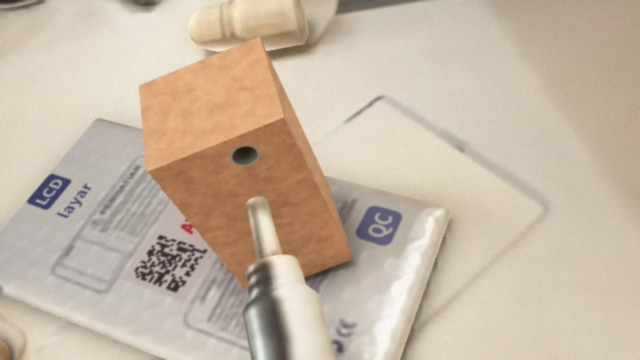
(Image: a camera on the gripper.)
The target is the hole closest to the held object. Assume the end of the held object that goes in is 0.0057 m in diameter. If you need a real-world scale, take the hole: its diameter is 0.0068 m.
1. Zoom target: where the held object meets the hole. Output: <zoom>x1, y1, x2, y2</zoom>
<zoom>110, 80, 340, 310</zoom>
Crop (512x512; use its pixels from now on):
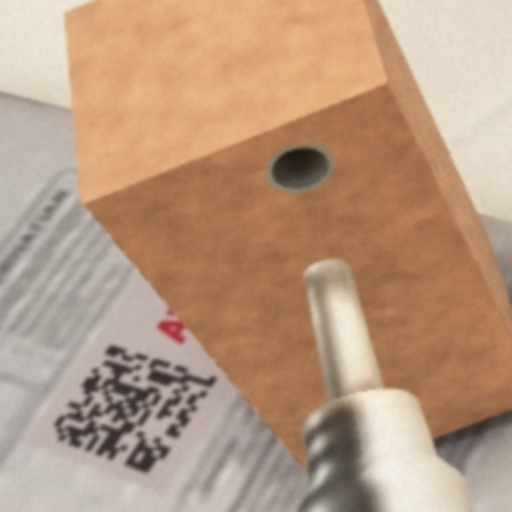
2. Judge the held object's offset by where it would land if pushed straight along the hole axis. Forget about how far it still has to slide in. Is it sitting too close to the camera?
Yes
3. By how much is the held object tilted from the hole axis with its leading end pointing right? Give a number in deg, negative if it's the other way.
0.0
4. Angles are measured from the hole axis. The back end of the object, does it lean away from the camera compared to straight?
Yes
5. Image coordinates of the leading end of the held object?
(326, 271)
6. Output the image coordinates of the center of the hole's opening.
(300, 168)
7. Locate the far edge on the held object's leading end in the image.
(329, 282)
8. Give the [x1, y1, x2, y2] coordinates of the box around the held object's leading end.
[303, 258, 350, 283]
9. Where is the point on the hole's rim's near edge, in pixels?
(295, 148)
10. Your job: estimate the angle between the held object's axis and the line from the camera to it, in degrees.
61.2°
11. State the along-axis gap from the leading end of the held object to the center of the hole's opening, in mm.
19.9 mm
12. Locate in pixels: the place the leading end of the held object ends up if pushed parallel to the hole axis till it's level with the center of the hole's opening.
(296, 142)
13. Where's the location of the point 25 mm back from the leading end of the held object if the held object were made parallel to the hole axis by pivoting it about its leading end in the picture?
(373, 469)
